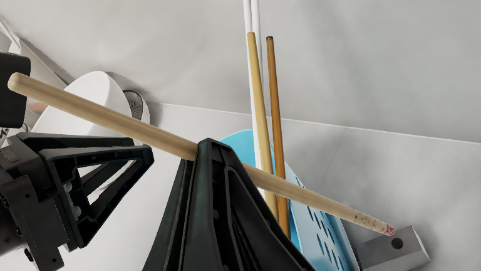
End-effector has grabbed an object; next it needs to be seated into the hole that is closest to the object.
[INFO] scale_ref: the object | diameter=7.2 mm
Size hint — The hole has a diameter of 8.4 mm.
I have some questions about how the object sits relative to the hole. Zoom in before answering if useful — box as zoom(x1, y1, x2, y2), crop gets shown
zoom(350, 171, 450, 271)
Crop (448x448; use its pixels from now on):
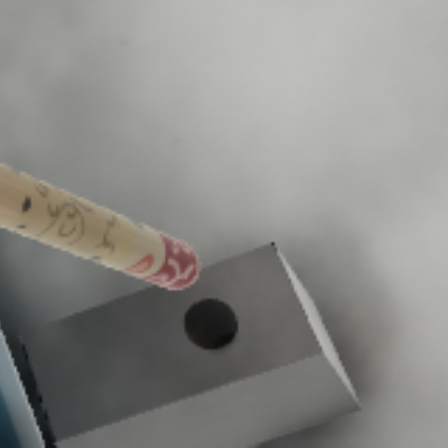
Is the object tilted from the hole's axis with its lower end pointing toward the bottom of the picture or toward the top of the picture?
Up
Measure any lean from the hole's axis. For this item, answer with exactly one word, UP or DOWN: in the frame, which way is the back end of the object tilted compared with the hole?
DOWN
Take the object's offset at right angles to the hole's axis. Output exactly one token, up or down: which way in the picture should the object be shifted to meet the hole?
up
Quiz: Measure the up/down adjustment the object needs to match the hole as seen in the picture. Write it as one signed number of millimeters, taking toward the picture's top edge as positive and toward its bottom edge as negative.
+1.9 mm
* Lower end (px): (178, 266)
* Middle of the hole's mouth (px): (210, 324)
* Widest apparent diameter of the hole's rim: 55 px
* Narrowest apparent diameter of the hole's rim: 51 px
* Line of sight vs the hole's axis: 23.0 deg
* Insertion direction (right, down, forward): [0.54, 0.52, 0.66]
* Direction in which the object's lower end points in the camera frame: [0.63, 0.31, 0.71]
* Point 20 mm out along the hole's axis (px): (176, 280)
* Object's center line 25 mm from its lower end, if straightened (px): (128, 202)
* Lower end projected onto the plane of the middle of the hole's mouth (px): (229, 332)
